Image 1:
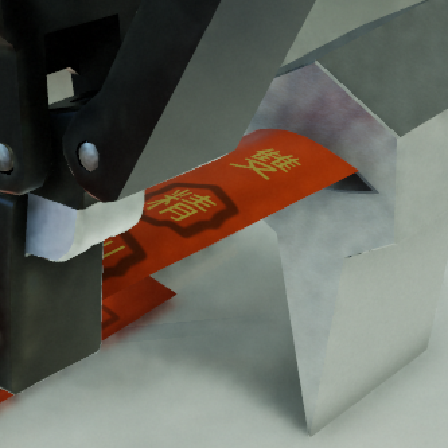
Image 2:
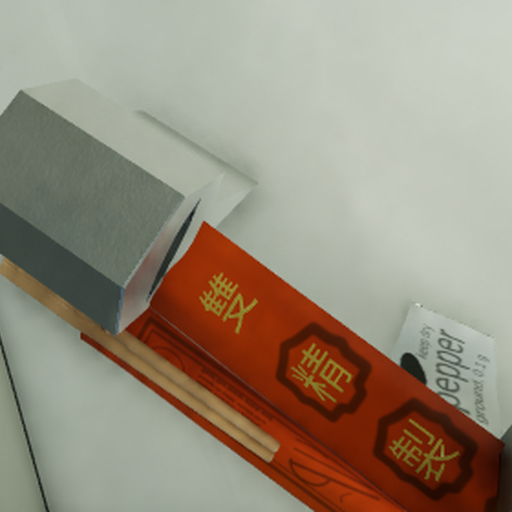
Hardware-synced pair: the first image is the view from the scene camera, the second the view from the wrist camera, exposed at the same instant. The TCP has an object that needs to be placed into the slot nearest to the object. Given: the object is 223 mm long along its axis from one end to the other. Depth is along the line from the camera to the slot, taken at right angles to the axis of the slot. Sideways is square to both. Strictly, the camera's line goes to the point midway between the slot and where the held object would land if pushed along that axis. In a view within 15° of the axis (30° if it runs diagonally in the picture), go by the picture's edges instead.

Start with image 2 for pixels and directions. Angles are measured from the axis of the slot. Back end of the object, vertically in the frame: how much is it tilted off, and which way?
3°, down
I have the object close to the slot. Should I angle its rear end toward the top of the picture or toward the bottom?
Top
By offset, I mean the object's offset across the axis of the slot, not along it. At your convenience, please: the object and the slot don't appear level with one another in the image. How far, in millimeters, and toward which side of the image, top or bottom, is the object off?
Toward the bottom, 2.2 mm
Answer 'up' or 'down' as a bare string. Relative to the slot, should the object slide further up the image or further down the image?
up
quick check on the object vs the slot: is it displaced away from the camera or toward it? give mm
toward the camera, 5.2 mm
